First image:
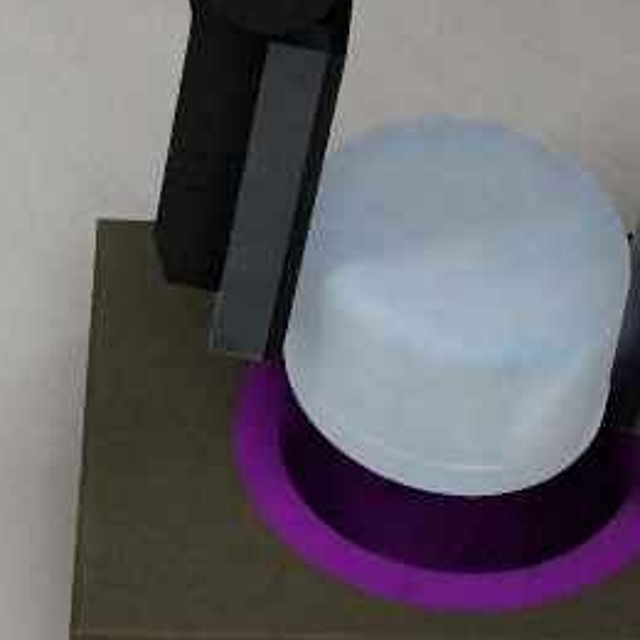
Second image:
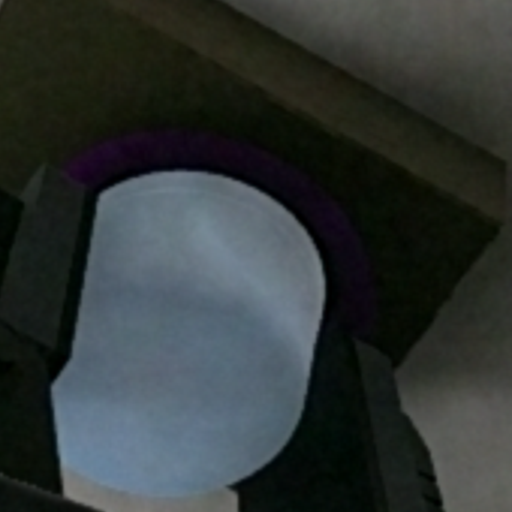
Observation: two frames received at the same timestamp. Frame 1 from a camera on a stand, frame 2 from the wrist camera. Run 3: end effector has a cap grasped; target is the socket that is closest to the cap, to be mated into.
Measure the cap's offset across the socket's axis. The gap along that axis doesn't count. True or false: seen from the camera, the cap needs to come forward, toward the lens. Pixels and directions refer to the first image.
True
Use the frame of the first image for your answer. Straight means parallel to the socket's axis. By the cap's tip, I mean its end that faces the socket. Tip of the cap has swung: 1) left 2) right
1
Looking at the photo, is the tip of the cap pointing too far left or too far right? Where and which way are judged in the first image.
It's pointing too far left.
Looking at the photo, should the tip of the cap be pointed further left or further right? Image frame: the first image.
It should be pointed further right.
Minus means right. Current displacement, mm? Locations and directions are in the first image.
2.1 mm
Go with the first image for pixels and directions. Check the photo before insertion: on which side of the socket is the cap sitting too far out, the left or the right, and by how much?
The left, 2.1 mm
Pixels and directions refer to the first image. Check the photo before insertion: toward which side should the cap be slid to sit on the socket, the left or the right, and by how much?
The right, 2.1 mm
